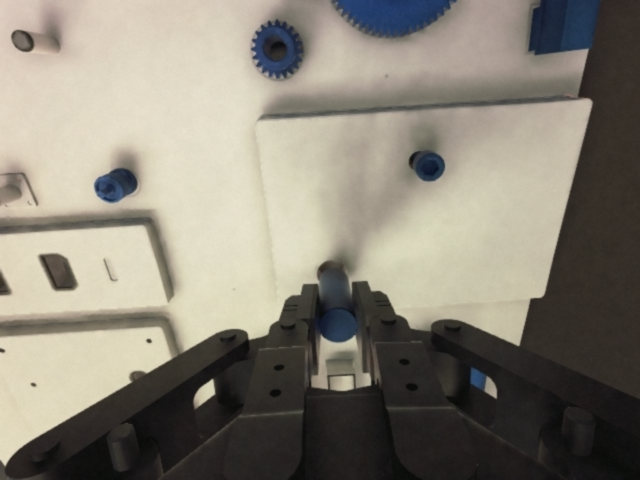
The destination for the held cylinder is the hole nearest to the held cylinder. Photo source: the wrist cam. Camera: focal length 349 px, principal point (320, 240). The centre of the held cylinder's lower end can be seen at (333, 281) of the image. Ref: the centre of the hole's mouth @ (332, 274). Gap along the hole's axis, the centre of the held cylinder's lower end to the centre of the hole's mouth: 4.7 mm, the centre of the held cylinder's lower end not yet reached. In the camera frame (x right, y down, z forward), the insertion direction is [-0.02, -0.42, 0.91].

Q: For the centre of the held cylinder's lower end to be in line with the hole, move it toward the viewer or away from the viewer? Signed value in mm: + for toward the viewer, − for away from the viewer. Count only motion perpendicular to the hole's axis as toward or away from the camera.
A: 1.9
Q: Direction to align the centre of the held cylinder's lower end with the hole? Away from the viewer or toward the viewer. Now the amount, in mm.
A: toward, 1.9 mm
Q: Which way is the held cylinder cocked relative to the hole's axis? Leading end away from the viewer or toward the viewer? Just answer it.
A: away
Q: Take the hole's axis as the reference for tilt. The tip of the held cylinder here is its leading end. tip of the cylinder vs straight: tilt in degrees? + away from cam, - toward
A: +11°
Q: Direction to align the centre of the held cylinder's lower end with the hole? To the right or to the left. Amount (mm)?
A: left, 0.6 mm
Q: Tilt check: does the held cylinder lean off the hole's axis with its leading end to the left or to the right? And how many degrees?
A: 0°
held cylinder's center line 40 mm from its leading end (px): (337, 315)
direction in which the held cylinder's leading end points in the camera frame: [0.00, -0.24, 0.97]
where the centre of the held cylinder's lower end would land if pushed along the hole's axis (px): (333, 277)
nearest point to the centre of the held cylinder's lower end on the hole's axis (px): (332, 278)
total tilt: 11°
